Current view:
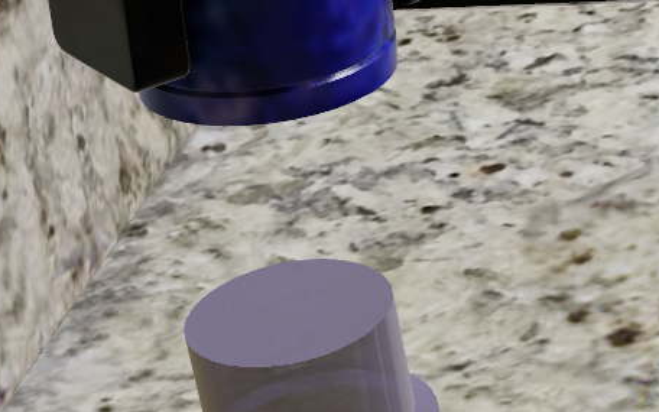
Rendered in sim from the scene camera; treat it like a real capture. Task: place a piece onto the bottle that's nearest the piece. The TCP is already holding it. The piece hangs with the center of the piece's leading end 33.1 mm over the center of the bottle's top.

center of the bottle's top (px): [288, 311]
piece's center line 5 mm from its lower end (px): [262, 34]
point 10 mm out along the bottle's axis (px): [271, 239]
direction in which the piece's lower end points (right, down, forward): [0.11, 0.88, 0.46]
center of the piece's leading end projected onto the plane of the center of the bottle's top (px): [322, 319]
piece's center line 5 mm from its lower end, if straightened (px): [259, 36]
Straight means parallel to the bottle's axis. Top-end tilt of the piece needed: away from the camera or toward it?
The top end needs tilting 3° toward the camera.
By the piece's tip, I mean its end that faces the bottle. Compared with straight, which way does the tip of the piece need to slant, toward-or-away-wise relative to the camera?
Away from the camera
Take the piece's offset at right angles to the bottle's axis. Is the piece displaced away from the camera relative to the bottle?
No
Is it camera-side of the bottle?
Yes.
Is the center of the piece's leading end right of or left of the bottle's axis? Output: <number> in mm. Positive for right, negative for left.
3.9
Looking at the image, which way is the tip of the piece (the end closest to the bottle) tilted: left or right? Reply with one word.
left
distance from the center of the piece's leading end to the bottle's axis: 5.5 mm
